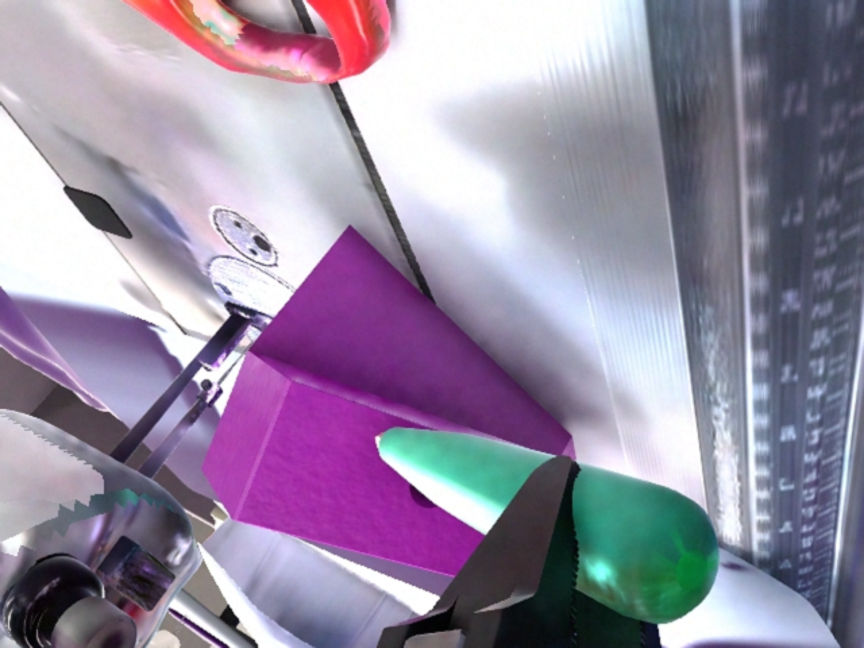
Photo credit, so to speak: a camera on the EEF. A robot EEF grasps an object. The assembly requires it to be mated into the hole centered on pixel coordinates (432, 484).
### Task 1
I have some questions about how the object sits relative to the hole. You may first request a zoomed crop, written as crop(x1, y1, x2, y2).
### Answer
crop(240, 300, 520, 580)
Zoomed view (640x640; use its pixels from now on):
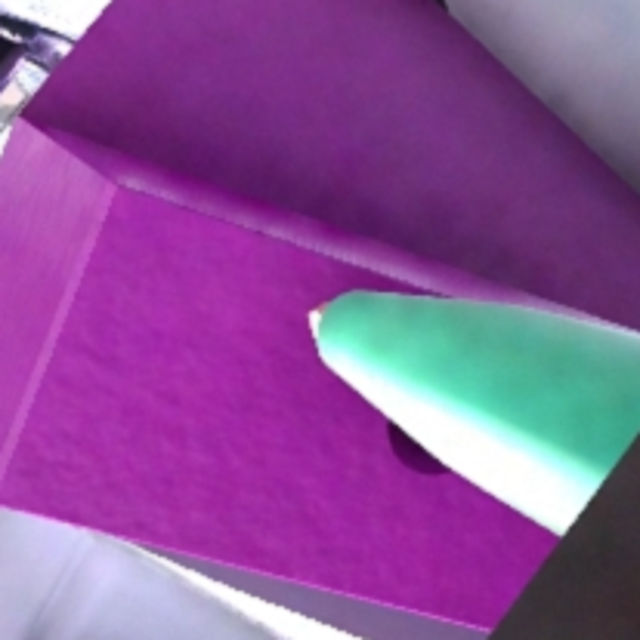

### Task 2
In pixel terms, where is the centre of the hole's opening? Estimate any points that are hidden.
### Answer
(439, 420)

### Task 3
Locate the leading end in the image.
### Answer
(313, 315)

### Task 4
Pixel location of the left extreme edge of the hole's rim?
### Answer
(387, 428)

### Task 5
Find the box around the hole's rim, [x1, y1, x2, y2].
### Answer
[387, 366, 490, 475]

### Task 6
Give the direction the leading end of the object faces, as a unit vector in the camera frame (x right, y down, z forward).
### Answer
[-0.47, -0.06, 0.88]

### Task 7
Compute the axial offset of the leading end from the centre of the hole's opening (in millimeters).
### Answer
2.3 mm

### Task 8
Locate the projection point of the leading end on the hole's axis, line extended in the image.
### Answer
(449, 427)

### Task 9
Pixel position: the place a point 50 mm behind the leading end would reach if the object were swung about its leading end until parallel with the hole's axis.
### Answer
(553, 481)

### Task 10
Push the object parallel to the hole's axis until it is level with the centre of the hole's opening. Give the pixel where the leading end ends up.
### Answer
(305, 309)

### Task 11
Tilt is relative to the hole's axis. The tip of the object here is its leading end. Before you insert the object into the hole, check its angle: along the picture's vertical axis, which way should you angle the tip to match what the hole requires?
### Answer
Up

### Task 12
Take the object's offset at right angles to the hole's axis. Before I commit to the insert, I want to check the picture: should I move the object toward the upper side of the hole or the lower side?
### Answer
Move it toward the lower side in the picture.

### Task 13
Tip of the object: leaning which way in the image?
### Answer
Left

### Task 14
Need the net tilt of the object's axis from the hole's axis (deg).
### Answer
5°
